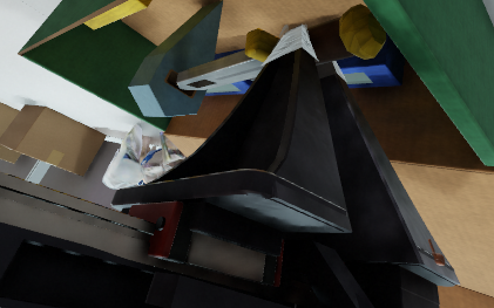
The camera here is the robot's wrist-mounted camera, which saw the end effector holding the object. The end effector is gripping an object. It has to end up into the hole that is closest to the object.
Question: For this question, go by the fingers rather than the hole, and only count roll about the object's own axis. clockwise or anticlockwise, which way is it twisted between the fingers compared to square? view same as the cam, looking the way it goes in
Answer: anticlockwise
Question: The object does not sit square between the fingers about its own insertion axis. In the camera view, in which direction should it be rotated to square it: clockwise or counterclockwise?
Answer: Clockwise
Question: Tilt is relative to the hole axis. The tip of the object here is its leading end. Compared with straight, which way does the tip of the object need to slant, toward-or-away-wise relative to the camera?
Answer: Toward the camera
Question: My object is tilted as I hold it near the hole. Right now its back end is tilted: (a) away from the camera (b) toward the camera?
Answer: b
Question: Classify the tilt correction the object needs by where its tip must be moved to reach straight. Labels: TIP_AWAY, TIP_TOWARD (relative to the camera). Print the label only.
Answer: TIP_TOWARD
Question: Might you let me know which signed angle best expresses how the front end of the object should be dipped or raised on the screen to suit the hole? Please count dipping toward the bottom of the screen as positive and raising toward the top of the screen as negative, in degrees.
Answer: -6°
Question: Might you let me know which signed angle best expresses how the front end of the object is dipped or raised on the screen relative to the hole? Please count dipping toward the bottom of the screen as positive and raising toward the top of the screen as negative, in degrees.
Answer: +6°
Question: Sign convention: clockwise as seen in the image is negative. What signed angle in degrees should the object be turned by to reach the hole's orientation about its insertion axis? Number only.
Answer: -14
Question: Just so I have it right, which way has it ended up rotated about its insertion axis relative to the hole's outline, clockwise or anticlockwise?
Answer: Anticlockwise
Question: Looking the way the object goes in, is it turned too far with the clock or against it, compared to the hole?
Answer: Against it
